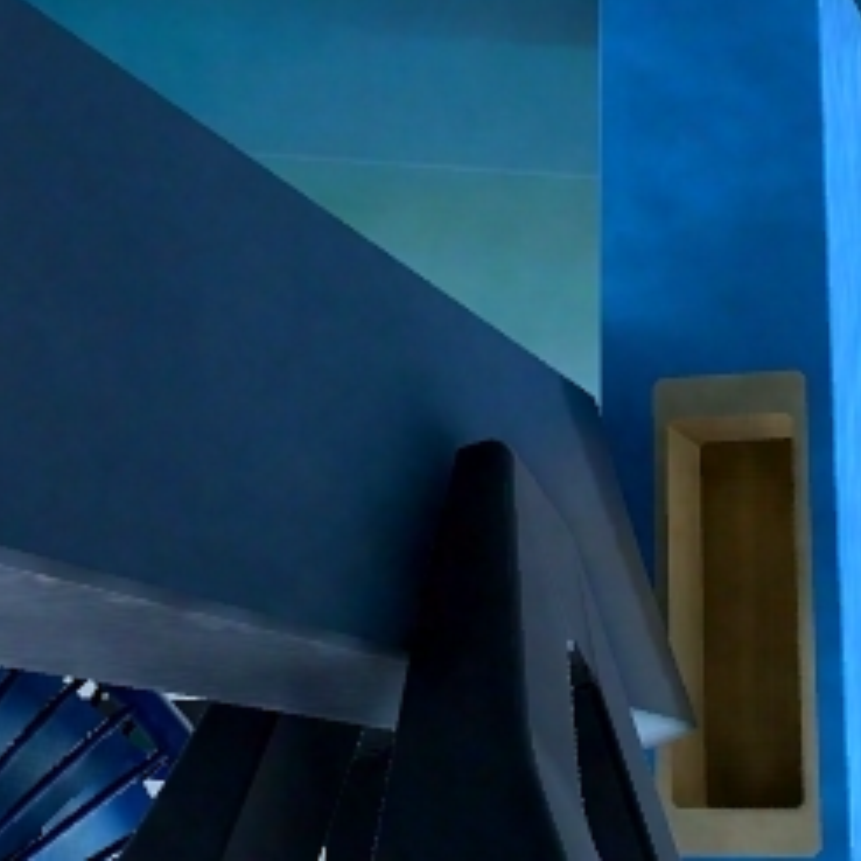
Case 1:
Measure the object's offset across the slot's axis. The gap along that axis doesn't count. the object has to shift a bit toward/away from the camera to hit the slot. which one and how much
toward, 13 mm

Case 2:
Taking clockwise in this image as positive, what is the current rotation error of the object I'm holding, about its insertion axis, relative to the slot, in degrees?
-18°

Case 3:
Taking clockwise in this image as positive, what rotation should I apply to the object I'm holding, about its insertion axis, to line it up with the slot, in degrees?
+18°

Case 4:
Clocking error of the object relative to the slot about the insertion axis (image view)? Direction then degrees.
CCW 18 deg
